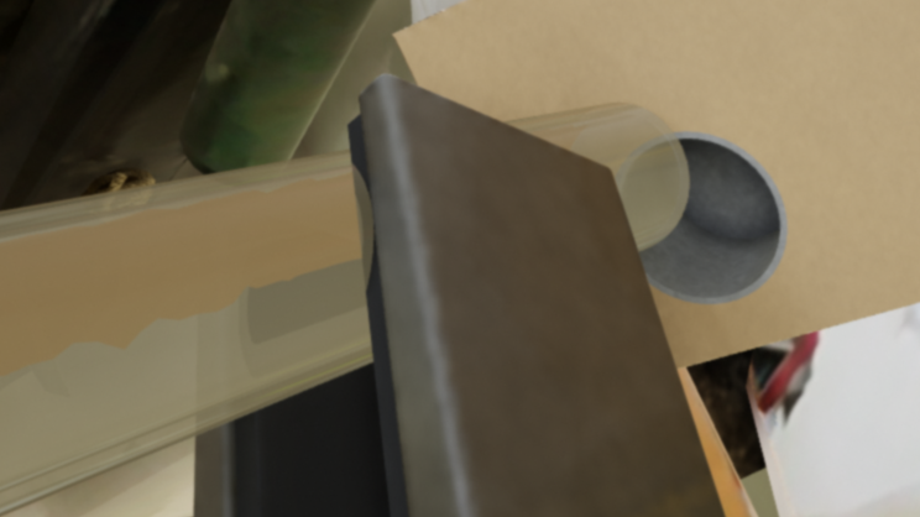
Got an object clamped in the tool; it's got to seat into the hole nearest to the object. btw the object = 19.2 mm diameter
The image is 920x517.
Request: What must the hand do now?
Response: Swing the object's rear end 9° right and 11° down in the image, pivoting on its leading end. Shift the object 0.009 m right and 0.006 m down in the image. Then slide it straight in.
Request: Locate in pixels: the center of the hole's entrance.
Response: (696, 219)
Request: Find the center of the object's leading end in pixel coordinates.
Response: (622, 176)
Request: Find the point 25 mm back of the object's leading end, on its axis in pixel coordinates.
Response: (514, 208)
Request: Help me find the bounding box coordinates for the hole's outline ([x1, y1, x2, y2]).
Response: [615, 138, 780, 297]
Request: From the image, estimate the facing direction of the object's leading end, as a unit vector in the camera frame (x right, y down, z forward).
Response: [0.47, -0.07, 0.88]
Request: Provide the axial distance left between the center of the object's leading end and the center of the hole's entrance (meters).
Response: 0.004
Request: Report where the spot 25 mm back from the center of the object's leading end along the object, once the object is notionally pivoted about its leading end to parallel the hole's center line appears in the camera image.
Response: (546, 256)
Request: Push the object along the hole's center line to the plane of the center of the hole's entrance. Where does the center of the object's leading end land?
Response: (632, 166)
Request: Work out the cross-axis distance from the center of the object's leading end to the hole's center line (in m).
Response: 0.011
